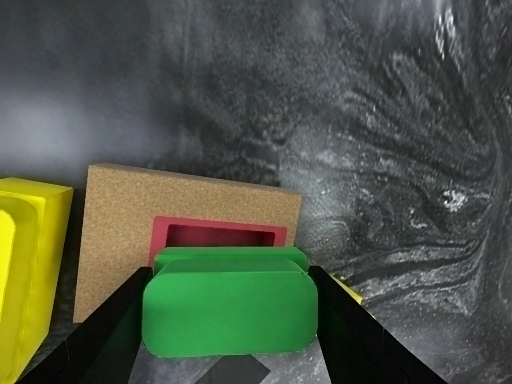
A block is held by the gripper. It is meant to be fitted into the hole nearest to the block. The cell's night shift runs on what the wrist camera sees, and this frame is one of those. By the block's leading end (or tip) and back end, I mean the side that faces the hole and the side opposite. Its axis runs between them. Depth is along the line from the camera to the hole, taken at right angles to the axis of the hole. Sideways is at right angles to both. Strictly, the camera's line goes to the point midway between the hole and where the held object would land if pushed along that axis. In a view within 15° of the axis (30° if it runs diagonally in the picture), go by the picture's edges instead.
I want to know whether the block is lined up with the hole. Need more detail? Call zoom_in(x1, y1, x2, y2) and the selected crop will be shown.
zoom_in(100, 164, 320, 384)
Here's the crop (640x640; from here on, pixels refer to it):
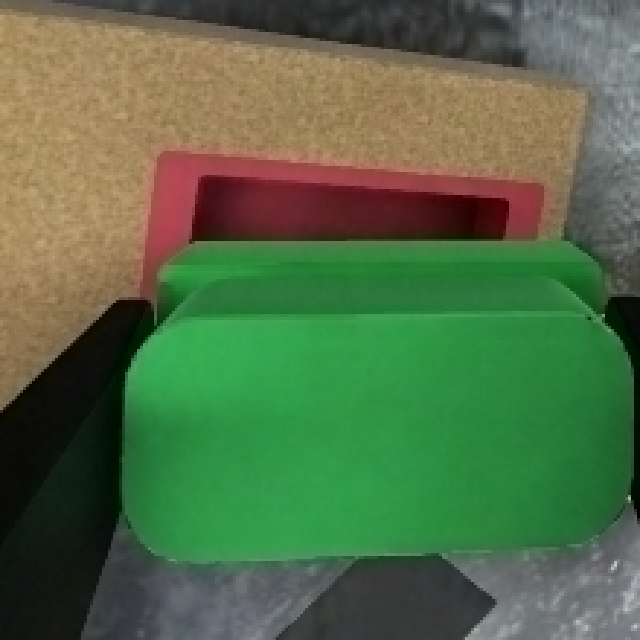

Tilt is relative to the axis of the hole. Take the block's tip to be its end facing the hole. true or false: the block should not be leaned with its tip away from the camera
true

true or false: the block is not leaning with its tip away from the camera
false

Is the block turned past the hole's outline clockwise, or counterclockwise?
counterclockwise

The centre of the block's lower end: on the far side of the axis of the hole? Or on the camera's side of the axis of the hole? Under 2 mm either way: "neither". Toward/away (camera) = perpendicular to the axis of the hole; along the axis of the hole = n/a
neither

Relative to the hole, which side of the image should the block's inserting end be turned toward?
Left

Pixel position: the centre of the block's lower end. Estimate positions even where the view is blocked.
[383, 336]

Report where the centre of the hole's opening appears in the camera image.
[353, 265]

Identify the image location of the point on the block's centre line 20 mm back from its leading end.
[385, 379]

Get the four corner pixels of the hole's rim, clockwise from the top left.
[199, 174], [511, 199], [485, 343], [176, 339]

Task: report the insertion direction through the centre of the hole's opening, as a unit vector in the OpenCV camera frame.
[-0.31, -0.15, 0.94]

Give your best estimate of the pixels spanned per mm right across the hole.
5.0

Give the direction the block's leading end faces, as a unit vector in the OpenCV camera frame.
[-0.10, 0.03, 0.99]

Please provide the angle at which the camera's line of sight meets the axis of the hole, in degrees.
24

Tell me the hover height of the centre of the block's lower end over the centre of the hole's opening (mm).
32.1

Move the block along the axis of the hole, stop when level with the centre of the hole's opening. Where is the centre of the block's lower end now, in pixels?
[349, 264]
